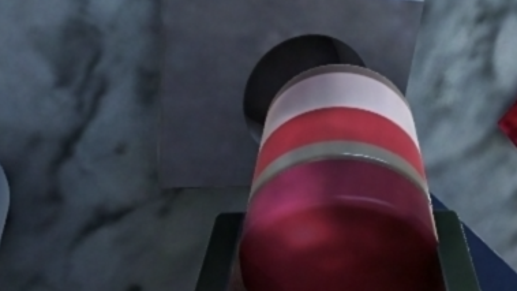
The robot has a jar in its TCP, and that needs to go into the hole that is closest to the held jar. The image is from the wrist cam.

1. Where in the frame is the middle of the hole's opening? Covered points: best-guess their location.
[310, 101]
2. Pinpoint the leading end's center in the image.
[339, 124]
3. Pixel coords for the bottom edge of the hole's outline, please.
[311, 161]
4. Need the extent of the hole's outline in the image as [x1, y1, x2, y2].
[243, 34, 371, 162]
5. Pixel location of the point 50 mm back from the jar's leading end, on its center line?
[339, 259]
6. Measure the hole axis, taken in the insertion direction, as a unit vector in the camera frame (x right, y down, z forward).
[-0.35, -0.36, 0.87]
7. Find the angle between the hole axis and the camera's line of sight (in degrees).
25°
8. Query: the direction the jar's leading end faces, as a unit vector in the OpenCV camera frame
[-0.01, -0.58, 0.82]
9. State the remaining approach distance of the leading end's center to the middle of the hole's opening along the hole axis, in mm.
24 mm
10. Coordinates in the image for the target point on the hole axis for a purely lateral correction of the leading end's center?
[332, 126]
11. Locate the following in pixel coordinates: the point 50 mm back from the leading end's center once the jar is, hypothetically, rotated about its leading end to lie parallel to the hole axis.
[419, 210]
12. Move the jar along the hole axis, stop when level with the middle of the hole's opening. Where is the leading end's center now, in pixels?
[316, 100]
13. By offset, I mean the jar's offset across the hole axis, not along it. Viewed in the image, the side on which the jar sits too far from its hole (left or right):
Right
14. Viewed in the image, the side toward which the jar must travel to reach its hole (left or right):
Left
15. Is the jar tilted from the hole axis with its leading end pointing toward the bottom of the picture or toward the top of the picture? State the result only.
Up
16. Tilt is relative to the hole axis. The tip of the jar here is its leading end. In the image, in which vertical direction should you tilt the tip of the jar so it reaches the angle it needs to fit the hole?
Down
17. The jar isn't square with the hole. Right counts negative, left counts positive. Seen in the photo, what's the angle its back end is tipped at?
19°
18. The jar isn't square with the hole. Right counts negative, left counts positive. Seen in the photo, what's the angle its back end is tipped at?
19°
